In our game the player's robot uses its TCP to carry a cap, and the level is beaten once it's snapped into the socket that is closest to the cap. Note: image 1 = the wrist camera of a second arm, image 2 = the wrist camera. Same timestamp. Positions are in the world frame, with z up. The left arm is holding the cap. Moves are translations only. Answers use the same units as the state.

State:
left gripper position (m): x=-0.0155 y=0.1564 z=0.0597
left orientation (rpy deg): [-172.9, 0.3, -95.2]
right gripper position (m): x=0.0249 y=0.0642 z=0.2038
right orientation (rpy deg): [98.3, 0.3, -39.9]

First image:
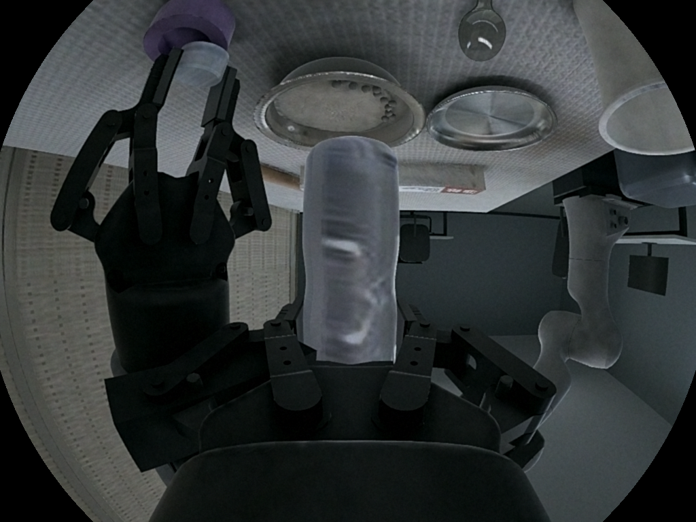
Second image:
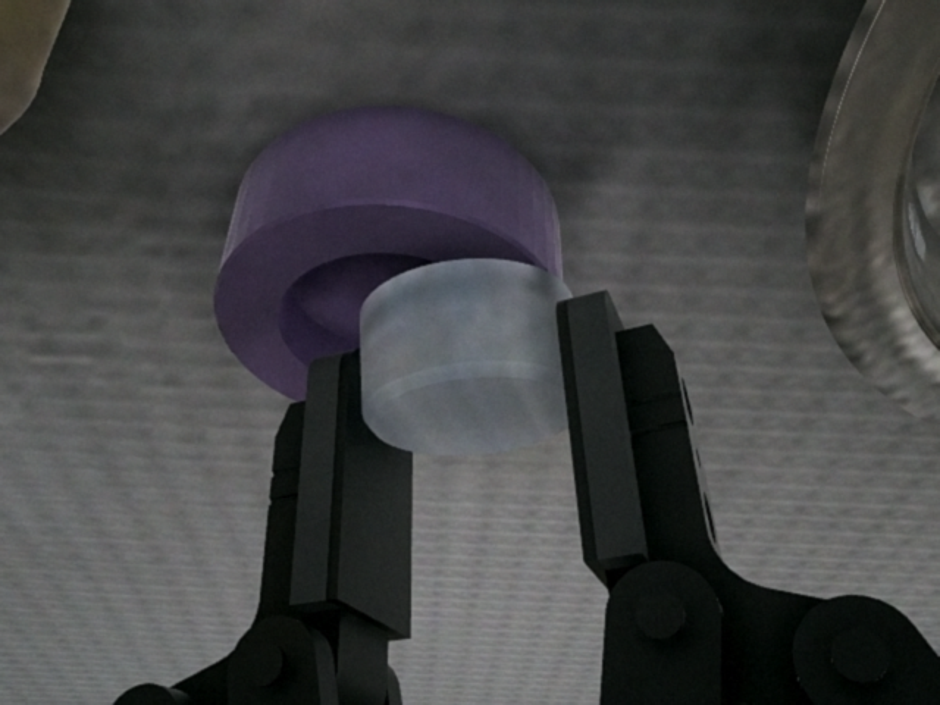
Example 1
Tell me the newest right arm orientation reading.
[98.3, 0.3, -39.9]
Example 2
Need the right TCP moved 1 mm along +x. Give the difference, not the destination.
x=0.0010 y=0.0000 z=0.0000
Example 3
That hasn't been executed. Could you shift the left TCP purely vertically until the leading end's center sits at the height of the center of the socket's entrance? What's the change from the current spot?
x=0.0000 y=0.0000 z=-0.0034
